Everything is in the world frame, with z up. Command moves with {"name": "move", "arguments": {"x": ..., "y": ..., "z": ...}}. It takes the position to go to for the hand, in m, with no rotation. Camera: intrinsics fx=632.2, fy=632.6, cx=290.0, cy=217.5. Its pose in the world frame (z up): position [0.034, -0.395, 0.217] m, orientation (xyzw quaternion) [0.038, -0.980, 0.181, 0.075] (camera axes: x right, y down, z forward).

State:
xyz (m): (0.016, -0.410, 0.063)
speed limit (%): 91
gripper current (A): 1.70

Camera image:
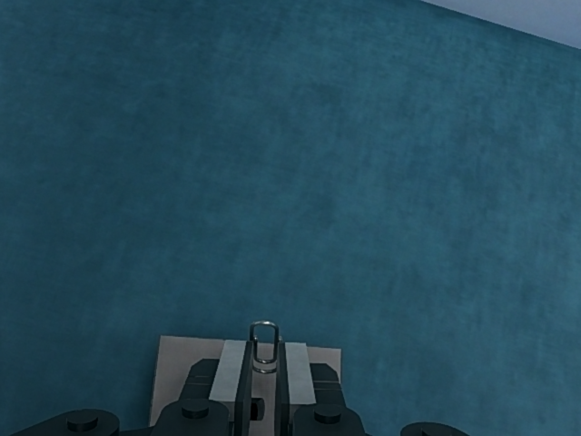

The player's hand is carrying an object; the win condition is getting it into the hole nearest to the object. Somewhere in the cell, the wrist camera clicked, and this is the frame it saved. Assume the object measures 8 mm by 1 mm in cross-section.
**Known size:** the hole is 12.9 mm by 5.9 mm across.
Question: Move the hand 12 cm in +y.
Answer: {"name": "move", "arguments": {"x": 0.016, "y": -0.290, "z": 0.063}}
